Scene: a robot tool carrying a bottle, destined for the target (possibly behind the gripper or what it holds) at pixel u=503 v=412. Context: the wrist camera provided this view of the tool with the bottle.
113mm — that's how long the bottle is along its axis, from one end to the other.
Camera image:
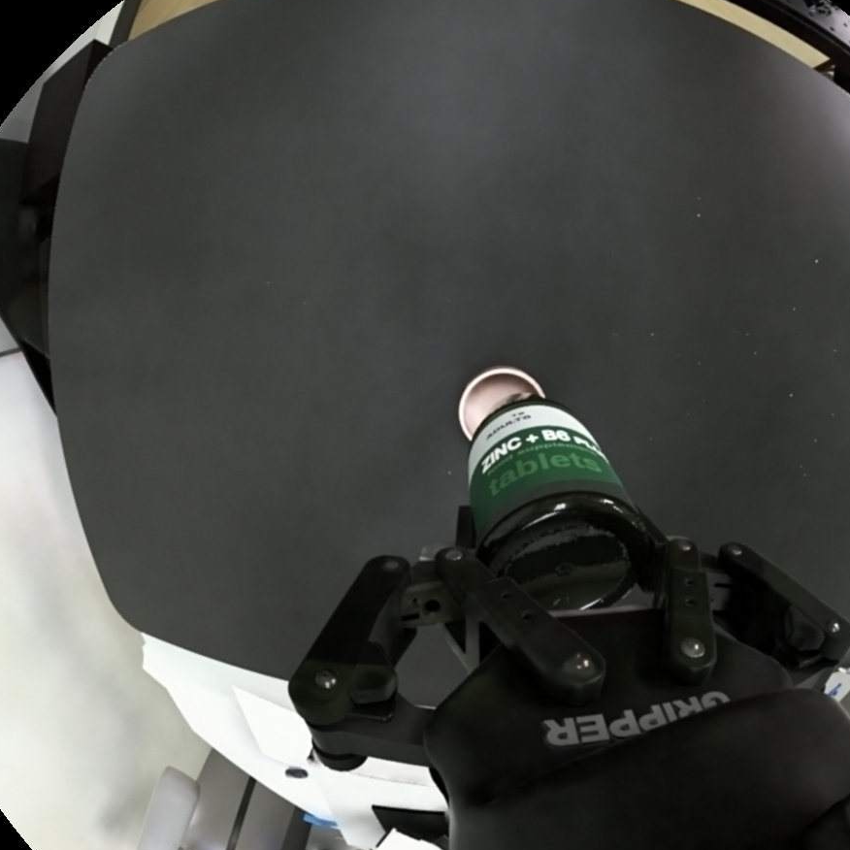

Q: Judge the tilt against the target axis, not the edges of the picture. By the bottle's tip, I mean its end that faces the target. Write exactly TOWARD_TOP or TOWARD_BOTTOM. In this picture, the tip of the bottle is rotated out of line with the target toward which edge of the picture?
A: TOWARD_TOP
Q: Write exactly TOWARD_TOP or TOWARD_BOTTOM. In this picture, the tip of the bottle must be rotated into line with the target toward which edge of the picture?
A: TOWARD_BOTTOM
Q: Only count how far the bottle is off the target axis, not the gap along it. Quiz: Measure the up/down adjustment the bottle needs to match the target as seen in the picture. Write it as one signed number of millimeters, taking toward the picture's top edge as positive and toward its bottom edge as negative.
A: +7.5 mm
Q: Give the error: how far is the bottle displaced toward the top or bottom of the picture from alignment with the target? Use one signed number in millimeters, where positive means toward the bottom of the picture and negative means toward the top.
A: +7.5 mm
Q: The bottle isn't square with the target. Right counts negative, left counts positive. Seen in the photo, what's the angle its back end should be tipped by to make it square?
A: 3°
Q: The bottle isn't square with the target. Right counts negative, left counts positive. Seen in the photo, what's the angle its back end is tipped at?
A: -3°
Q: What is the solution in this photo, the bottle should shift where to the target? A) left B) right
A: A
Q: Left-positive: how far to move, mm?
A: 10.3 mm
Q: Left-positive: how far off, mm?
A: -10.3 mm
